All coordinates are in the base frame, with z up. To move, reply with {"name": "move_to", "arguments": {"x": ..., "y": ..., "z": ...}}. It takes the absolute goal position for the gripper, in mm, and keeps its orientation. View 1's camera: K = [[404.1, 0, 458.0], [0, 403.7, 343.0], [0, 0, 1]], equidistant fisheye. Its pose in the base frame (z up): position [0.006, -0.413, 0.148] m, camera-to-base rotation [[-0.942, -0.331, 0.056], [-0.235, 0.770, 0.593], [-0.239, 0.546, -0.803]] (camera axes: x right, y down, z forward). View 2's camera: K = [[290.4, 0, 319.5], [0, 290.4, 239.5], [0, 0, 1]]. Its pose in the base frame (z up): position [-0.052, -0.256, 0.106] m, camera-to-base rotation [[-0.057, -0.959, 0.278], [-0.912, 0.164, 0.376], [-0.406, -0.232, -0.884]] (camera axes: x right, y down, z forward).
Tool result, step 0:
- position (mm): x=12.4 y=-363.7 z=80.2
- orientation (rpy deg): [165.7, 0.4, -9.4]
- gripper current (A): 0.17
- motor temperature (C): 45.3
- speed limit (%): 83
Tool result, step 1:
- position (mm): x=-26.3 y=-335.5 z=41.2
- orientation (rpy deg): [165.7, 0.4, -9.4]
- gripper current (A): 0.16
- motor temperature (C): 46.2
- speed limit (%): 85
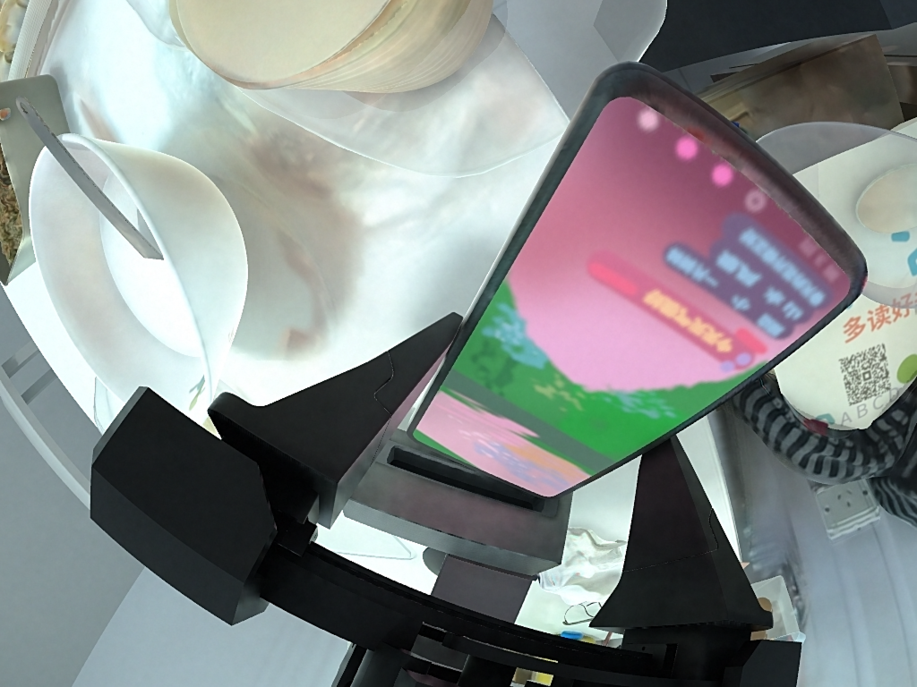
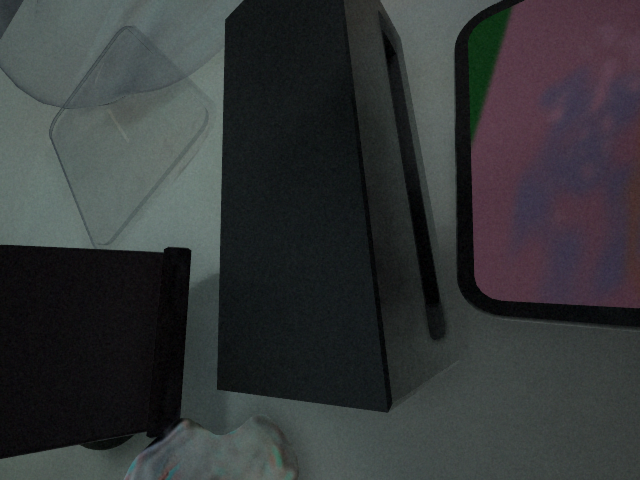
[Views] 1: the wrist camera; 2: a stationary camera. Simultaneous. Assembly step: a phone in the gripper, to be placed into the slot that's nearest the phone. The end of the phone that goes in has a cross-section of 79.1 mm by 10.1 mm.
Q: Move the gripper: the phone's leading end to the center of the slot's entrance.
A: {"name": "move_to", "arguments": {"x": -23.0, "y": -323.9, "z": 44.1}}
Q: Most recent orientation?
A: [165.7, 0.4, -9.4]
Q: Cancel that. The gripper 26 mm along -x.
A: {"name": "move_to", "arguments": {"x": -52.3, "y": -335.5, "z": 41.2}}
